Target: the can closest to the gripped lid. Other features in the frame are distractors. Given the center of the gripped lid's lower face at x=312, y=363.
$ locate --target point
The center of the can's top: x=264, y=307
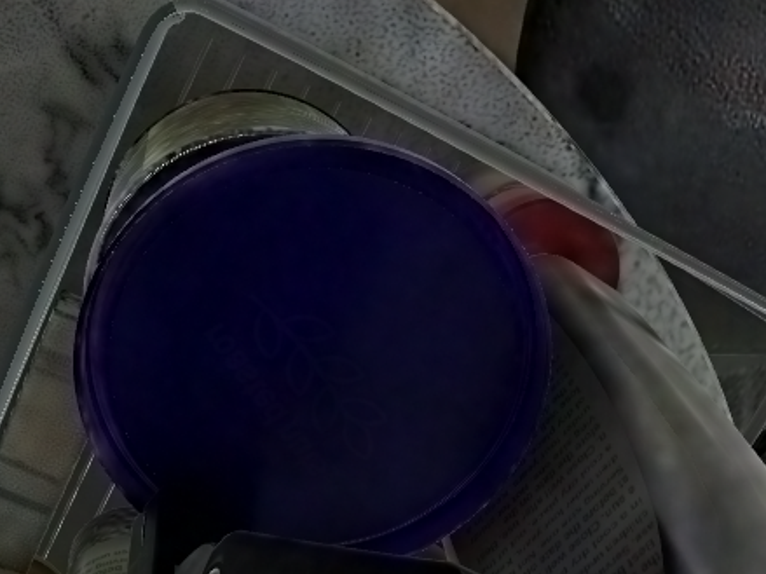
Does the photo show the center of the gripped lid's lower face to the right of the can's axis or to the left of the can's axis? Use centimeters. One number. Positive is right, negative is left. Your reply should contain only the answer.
0.63

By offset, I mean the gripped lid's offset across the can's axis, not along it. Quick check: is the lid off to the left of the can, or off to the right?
It's off to the right.

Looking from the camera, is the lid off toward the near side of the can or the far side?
Near side

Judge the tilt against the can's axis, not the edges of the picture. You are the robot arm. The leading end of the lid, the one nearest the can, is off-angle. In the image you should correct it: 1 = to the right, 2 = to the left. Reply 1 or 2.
2

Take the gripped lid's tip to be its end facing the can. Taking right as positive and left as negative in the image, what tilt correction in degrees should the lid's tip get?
-3°

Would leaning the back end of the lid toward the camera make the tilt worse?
Yes

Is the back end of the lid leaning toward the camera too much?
Yes
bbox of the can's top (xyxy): [83, 128, 442, 463]
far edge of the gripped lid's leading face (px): x=364, y=545
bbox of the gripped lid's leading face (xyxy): [82, 134, 534, 552]
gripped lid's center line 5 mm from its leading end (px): x=315, y=374
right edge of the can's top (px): x=438, y=256
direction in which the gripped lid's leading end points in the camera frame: [-0.07, -0.26, 0.96]
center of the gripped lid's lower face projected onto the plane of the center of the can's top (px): x=283, y=276
